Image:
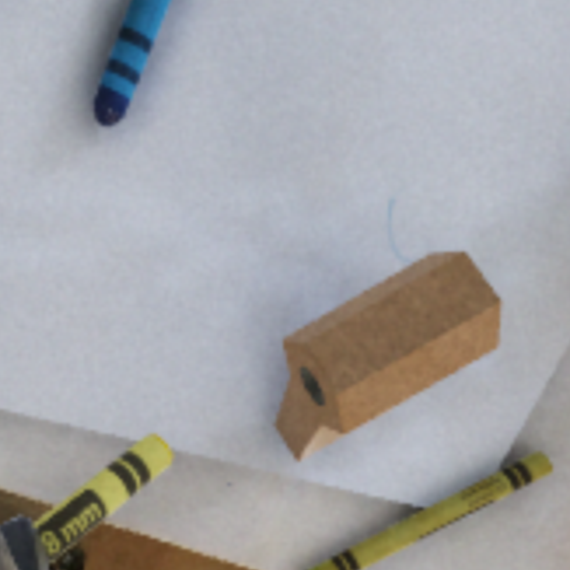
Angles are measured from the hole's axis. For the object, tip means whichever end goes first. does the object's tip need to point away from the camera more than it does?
no
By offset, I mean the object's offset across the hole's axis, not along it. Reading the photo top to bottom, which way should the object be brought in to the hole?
Toward the bottom
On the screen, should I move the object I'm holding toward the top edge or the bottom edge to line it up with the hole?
bottom
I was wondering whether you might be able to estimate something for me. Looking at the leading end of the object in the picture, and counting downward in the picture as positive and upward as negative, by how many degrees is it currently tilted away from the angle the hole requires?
-8°
